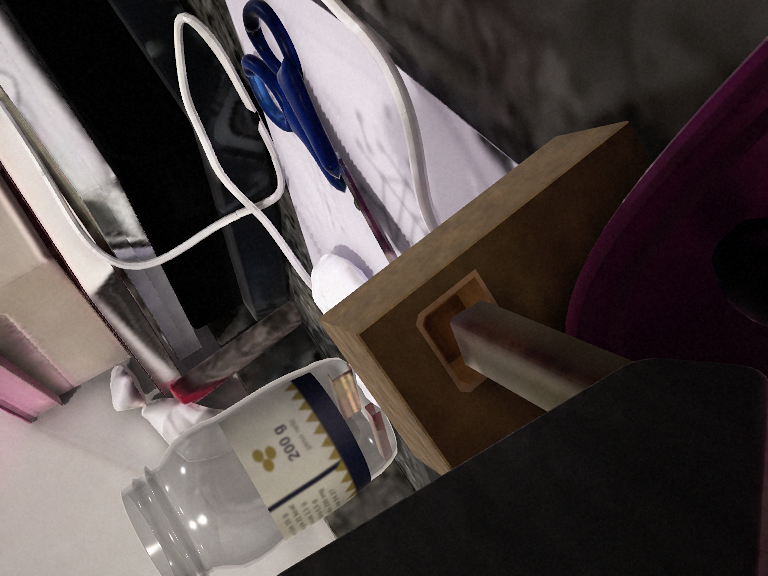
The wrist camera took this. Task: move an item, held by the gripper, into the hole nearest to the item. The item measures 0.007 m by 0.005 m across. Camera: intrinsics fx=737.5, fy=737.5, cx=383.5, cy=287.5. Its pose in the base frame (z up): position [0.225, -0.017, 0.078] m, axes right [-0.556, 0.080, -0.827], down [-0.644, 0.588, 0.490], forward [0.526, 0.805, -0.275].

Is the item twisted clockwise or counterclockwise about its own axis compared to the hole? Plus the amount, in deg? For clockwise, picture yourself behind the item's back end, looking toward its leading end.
9° clockwise
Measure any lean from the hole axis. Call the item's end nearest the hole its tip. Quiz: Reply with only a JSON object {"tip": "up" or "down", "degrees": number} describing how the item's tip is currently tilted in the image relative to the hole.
{"tip": "up", "degrees": 6}
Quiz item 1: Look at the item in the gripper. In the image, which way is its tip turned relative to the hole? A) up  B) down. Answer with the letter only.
A
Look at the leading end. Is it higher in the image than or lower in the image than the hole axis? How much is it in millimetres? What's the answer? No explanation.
0.1 mm higher
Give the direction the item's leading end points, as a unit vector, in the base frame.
[0.83, 0.56, 0.00]
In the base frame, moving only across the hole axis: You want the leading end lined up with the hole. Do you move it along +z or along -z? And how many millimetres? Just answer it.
4.8 mm -z
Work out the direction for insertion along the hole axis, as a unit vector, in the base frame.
[0.73, 0.69, 0.00]
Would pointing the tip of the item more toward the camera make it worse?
Yes
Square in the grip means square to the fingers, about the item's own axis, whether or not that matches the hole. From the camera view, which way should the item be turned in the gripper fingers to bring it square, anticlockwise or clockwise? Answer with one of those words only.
anticlockwise
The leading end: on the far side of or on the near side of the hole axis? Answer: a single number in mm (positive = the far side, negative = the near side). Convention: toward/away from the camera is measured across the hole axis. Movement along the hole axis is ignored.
-6.7
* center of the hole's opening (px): (469, 333)
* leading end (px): (474, 334)
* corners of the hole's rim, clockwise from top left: (419, 320), (474, 276), (517, 345), (465, 389)
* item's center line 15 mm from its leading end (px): (549, 371)
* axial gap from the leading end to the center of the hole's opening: 13.8 mm
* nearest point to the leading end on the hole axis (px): (520, 346)
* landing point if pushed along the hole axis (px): (428, 321)
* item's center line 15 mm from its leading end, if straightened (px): (541, 352)
